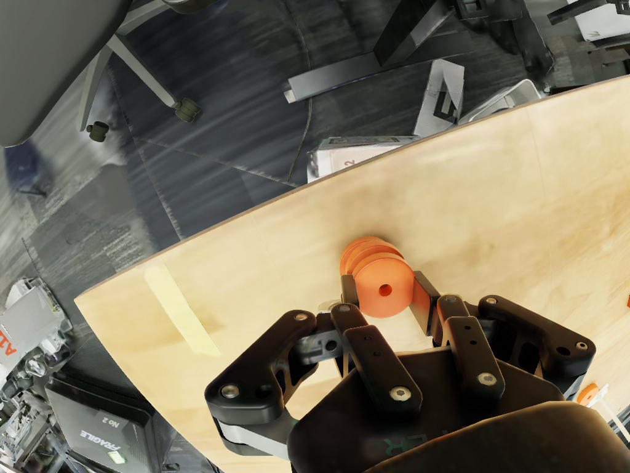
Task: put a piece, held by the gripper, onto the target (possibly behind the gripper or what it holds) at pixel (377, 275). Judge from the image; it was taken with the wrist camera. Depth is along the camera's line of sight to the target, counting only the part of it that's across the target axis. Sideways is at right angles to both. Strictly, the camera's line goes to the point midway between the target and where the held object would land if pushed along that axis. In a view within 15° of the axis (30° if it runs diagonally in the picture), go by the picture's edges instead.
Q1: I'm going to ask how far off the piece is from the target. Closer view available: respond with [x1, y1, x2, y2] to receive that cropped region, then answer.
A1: [310, 220, 430, 340]
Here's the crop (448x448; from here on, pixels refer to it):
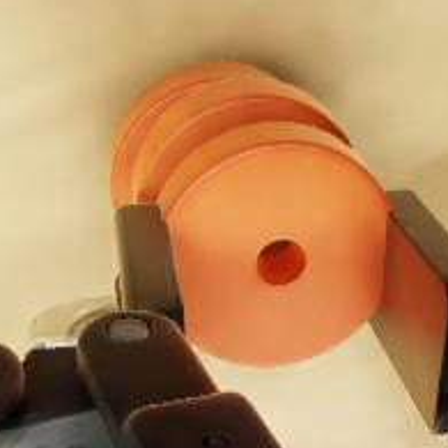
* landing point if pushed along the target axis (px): (260, 215)
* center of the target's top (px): (252, 205)
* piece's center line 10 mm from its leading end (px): (278, 260)
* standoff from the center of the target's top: 6.1 mm
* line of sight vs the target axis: 27 degrees
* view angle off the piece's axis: 26 degrees
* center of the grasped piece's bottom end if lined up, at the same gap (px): (259, 222)
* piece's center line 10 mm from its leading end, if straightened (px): (279, 263)
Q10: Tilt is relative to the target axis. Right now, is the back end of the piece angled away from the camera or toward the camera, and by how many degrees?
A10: Toward the camera, 3 degrees
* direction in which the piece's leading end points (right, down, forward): [0.03, -0.26, 0.96]
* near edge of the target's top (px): (211, 105)
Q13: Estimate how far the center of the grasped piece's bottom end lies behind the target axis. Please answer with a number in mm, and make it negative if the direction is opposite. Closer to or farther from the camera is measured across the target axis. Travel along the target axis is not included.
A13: 2.2
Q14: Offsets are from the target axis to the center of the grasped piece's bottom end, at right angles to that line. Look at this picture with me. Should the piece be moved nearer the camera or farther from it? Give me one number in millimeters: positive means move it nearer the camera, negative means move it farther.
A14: +2.2 mm
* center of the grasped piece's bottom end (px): (267, 232)
